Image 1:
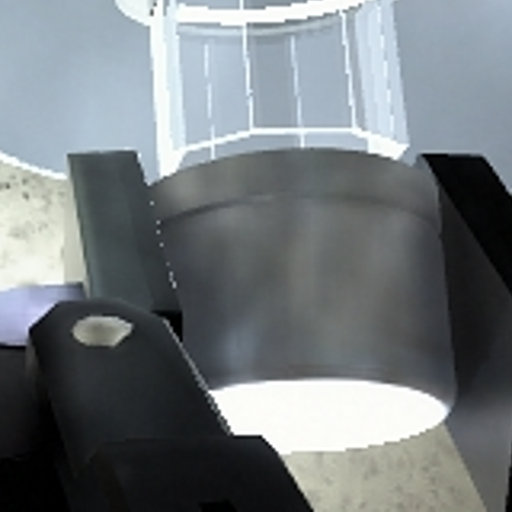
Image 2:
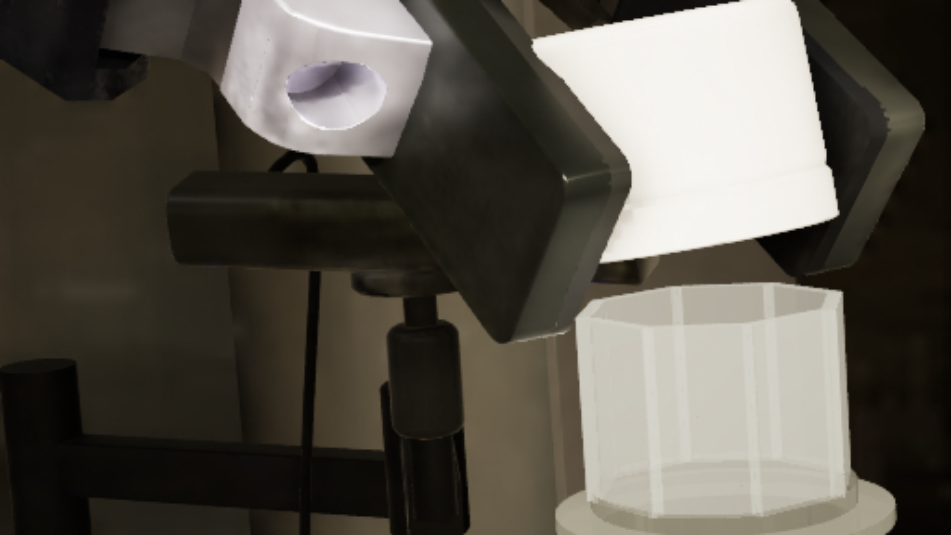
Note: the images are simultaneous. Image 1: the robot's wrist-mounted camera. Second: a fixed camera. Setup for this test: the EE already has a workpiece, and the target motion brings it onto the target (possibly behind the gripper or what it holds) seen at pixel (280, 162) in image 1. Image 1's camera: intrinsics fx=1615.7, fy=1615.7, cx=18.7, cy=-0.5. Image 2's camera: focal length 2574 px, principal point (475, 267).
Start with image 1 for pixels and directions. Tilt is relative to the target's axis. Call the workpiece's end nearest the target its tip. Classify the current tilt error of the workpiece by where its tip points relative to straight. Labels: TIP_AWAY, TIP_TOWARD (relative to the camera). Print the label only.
TIP_AWAY
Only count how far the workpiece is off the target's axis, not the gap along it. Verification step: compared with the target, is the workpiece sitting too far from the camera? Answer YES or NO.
NO
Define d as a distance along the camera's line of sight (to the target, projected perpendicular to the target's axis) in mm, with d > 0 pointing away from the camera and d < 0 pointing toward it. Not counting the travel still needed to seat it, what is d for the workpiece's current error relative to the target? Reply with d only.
-3.4
